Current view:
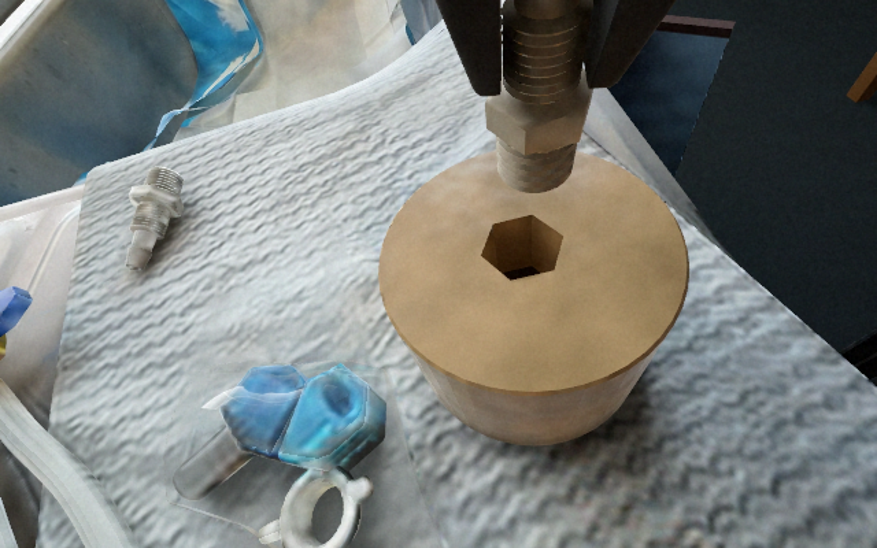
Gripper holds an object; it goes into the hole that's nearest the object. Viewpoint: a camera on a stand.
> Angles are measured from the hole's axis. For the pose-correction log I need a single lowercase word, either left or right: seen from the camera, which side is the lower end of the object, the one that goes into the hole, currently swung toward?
left
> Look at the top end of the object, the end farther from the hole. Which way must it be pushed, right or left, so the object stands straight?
Left
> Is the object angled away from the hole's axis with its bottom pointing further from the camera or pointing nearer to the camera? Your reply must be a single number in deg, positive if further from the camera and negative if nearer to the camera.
6.2
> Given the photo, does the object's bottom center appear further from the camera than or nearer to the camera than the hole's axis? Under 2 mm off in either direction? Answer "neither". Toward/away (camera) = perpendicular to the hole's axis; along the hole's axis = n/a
Further
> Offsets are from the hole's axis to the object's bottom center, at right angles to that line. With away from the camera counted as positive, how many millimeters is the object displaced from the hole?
5.5 mm
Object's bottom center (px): (534, 166)
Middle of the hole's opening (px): (521, 245)
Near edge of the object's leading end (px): (534, 195)
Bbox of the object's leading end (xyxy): [497, 138, 572, 195]
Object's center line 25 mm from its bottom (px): (544, 33)
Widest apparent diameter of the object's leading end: 75 px
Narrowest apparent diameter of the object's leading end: 57 px
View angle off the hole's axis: 36.7 deg
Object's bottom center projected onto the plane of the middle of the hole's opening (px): (533, 225)
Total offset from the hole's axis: 6.0 mm
